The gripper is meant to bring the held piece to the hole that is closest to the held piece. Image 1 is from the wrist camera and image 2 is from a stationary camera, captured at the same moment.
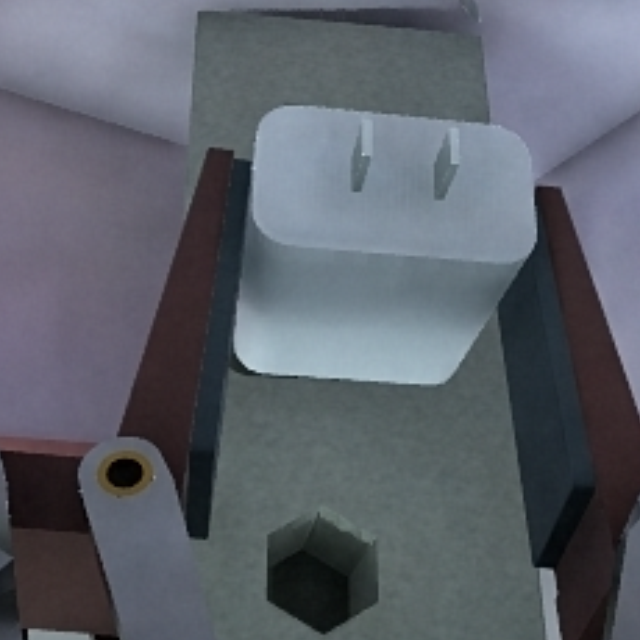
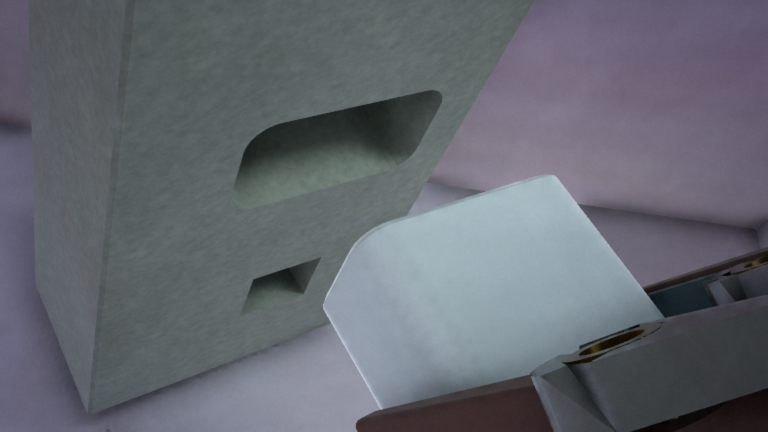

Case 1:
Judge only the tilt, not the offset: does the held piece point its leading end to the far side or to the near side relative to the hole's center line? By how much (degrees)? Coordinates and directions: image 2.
1 degree to the far side

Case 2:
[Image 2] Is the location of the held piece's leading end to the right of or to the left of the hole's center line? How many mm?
7.0 mm right

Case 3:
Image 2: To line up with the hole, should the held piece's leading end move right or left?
left

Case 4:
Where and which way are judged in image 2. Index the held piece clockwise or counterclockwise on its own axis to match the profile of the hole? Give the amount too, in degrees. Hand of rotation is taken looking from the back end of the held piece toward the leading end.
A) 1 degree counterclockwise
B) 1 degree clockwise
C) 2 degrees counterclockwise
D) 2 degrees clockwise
C

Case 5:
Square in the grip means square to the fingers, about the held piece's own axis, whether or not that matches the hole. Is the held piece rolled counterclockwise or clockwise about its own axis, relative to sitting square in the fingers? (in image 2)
counterclockwise

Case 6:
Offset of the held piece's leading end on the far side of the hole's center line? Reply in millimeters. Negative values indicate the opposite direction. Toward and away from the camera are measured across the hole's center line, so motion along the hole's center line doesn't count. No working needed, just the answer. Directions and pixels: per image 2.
-11.7
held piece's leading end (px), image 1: (347, 321)
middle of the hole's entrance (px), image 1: (320, 326)
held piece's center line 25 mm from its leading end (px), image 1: (368, 260)
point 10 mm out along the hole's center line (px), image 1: (327, 306)
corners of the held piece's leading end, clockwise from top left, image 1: (240, 255), (452, 273), (457, 389), (231, 373)
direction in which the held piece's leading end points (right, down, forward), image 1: [-0.14, 0.46, 0.88]
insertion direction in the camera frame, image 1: [-0.15, 0.48, 0.86]
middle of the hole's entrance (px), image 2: (339, 150)
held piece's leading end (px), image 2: (440, 237)
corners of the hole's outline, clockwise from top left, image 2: (250, 130), (451, 85), (407, 165), (225, 215)
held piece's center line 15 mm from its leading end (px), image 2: (489, 311)
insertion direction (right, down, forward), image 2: [-0.49, -0.79, 0.38]
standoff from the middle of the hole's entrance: 30.2 mm
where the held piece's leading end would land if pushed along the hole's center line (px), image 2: (354, 104)
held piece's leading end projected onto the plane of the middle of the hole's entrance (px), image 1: (325, 382)

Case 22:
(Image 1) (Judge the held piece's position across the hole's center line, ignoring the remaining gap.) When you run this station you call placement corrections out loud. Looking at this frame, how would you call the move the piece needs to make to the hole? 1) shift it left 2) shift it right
1

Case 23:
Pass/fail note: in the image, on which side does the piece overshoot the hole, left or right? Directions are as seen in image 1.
Right
